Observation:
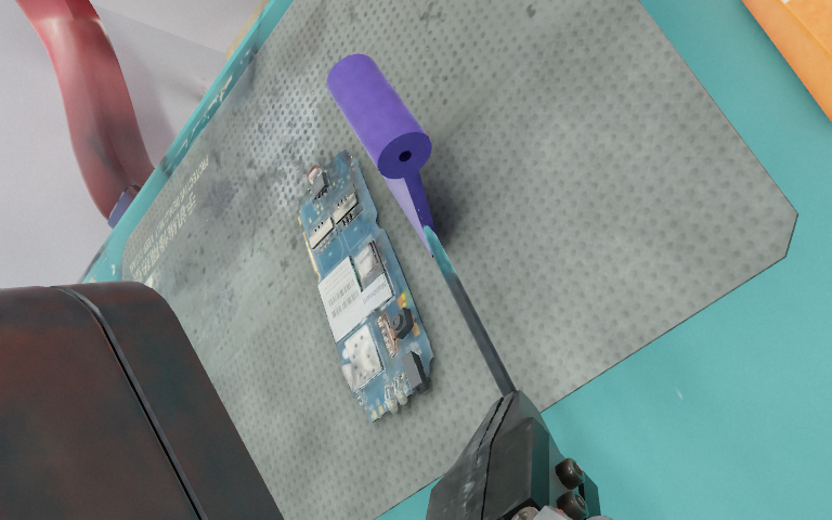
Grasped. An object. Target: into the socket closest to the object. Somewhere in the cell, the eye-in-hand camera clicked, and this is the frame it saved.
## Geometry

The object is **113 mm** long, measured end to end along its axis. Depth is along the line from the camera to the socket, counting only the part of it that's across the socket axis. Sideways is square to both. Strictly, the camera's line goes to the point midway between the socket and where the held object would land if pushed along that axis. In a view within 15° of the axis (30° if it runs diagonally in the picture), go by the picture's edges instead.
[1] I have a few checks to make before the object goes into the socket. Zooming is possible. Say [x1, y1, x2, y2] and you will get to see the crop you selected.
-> [310, 120, 530, 340]
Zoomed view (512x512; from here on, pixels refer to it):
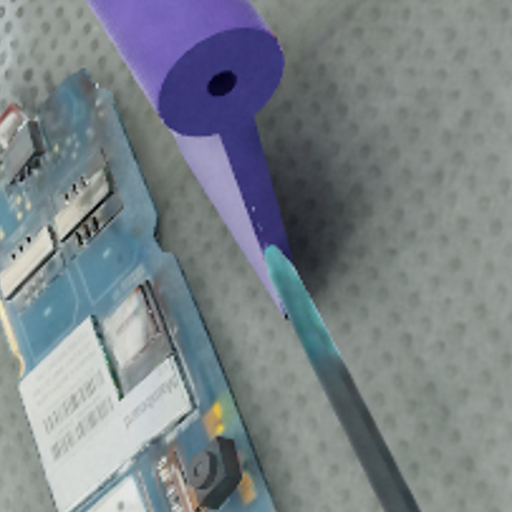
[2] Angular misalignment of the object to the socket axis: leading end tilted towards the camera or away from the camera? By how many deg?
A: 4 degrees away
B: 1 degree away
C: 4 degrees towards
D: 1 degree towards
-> A
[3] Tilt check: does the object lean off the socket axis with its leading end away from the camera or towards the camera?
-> Away
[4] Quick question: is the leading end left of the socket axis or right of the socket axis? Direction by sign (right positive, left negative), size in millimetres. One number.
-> -6.8
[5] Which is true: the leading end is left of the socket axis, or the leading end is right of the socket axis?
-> Left
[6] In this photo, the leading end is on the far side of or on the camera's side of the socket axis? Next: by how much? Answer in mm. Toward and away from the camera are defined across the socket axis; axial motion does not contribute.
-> 1.5 mm to the far side
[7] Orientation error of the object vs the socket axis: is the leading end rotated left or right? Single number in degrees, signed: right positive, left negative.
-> 4
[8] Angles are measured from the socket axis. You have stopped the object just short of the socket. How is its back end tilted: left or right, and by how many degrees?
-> Left, 4°
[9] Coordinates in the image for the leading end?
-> (270,250)
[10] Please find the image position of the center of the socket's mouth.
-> (222,83)
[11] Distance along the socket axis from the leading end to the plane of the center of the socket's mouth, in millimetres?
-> 26.8 mm
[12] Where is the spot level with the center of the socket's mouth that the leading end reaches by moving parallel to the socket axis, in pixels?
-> (184,117)
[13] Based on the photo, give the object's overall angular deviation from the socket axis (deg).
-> 6
